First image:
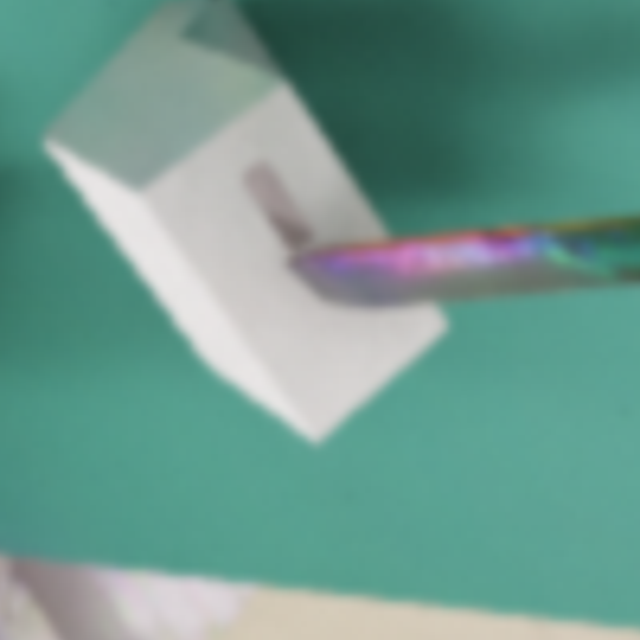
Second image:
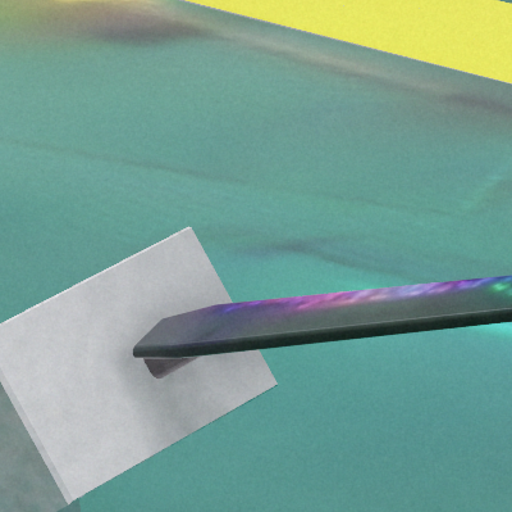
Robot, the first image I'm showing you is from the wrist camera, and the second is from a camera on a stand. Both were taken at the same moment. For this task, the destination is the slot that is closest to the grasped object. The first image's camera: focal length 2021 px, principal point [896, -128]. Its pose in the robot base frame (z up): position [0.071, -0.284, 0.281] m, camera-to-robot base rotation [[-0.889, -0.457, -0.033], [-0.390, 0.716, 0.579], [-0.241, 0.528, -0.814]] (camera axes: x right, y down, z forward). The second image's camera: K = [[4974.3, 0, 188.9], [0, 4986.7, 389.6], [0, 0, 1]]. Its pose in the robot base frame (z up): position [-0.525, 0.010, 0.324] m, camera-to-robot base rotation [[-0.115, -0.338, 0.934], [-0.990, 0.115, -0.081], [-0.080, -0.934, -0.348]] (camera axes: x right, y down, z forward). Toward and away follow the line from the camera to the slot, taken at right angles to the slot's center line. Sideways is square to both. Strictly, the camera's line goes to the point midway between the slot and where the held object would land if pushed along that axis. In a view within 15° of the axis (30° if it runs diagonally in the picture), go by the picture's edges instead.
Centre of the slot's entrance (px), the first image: [278, 207]
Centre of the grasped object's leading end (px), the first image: [309, 281]
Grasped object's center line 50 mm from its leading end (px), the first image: [544, 257]
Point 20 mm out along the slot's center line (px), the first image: [336, 237]
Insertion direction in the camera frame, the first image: [-0.63, -0.08, 0.77]
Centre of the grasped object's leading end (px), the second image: [150, 337]
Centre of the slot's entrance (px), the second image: [179, 349]
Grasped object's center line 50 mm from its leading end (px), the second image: [465, 304]
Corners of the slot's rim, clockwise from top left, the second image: [139, 352], [203, 318], [219, 346], [155, 381]
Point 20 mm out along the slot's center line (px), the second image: [276, 295]
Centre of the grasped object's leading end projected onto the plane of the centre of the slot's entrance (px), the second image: [126, 351]
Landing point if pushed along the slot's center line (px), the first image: [295, 272]
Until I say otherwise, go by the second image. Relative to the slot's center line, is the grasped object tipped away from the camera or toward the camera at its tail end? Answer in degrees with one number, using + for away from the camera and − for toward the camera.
5
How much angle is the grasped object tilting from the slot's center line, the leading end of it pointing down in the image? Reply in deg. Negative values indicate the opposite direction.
-19
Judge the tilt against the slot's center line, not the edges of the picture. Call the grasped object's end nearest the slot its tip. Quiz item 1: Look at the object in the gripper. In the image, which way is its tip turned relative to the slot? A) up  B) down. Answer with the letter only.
A
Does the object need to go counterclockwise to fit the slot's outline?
No
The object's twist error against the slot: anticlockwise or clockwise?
The twist error is anticlockwise.
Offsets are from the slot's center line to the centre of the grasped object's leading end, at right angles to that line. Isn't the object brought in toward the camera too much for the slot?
Yes
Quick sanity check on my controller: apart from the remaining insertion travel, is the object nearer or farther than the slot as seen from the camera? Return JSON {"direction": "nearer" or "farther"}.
{"direction": "nearer"}
